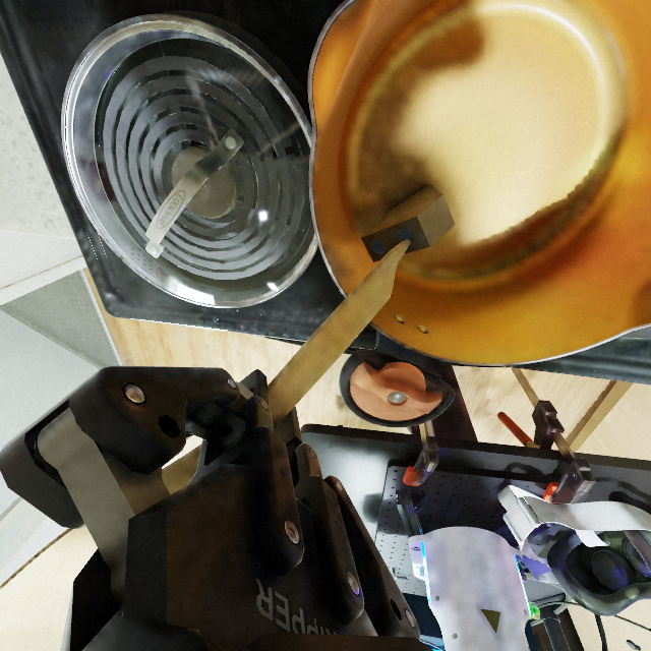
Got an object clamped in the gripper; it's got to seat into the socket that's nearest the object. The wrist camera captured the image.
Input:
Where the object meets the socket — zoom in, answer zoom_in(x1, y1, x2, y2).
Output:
zoom_in(340, 190, 450, 300)
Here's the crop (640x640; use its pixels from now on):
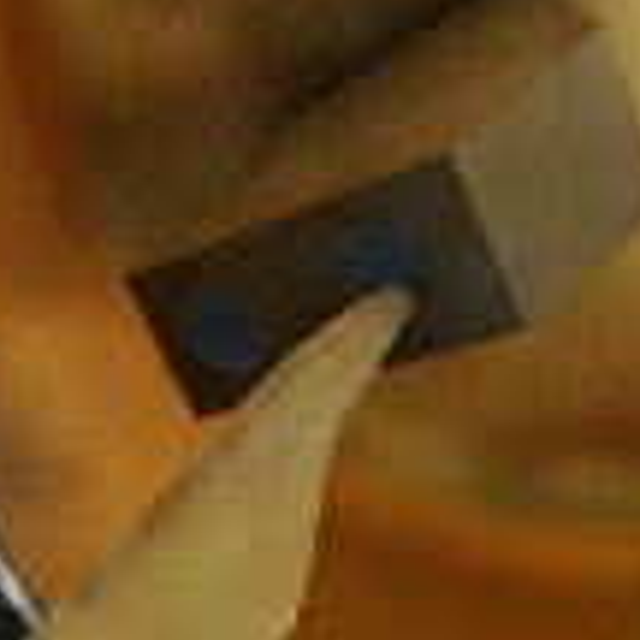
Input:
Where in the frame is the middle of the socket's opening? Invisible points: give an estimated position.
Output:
(384, 278)
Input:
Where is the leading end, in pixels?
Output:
(396, 296)
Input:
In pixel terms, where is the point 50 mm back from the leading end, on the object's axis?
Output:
(158, 555)
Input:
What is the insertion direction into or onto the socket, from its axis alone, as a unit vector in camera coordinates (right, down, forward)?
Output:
[0.67, -0.59, 0.44]
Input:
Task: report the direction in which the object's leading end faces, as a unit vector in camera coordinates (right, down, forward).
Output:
[0.63, -0.68, 0.38]
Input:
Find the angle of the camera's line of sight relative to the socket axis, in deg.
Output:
42.1°
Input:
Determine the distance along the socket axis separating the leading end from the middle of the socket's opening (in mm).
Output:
5.1 mm
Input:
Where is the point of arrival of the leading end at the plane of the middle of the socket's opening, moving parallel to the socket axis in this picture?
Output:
(419, 277)
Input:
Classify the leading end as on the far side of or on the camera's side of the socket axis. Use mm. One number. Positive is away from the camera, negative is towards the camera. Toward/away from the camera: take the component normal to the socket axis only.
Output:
-4.3
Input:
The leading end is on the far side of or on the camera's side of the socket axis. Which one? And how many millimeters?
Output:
camera's side, 4.3 mm
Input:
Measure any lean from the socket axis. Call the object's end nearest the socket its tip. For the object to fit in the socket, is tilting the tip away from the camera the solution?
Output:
Yes
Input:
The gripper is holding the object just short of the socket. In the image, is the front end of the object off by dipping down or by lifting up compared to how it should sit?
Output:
up
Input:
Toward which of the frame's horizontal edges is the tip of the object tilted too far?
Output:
Toward the top edge
